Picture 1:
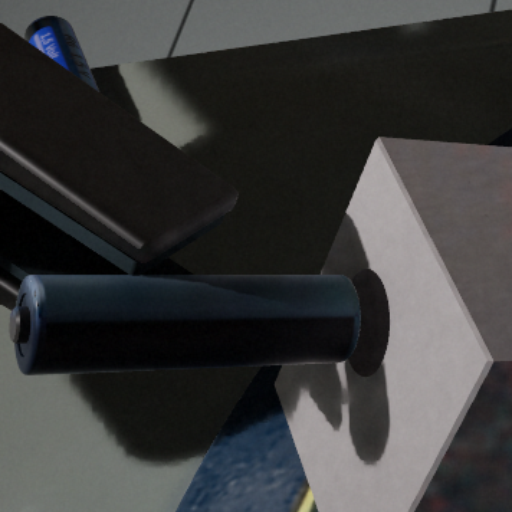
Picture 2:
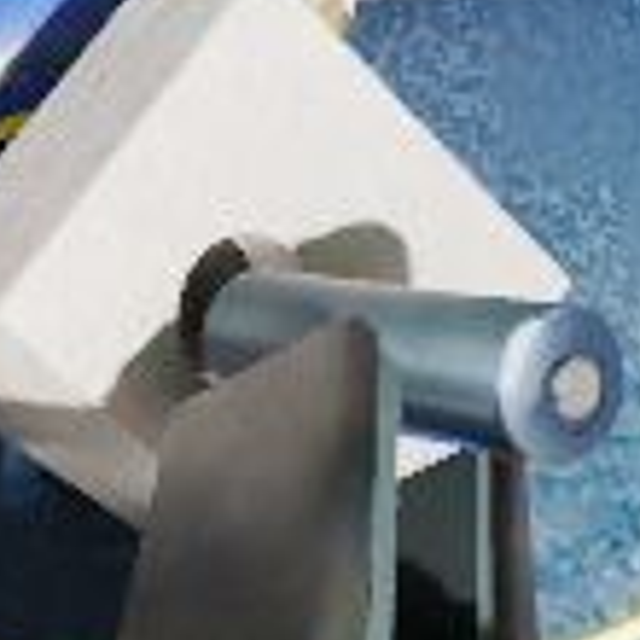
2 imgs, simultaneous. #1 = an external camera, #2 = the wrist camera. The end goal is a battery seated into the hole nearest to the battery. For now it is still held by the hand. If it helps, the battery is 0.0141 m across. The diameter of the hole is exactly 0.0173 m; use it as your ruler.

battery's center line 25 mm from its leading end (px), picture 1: [191, 321]
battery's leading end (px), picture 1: [343, 318]

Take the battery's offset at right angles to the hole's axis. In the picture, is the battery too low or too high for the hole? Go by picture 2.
It's too low in the picture.

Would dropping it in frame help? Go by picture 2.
No
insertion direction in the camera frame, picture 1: [0.83, 0.07, 0.56]
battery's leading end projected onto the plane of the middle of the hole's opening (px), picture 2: [242, 331]
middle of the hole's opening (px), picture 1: [365, 322]
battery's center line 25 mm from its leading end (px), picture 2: [398, 359]
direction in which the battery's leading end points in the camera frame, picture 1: [0.82, 0.06, 0.56]
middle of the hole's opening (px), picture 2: [247, 312]
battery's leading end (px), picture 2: [256, 334]
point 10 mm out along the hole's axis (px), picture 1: [307, 323]
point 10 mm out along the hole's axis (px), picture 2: [298, 320]
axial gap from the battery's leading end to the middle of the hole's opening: 2.8 mm
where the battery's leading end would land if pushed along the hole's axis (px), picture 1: [359, 318]
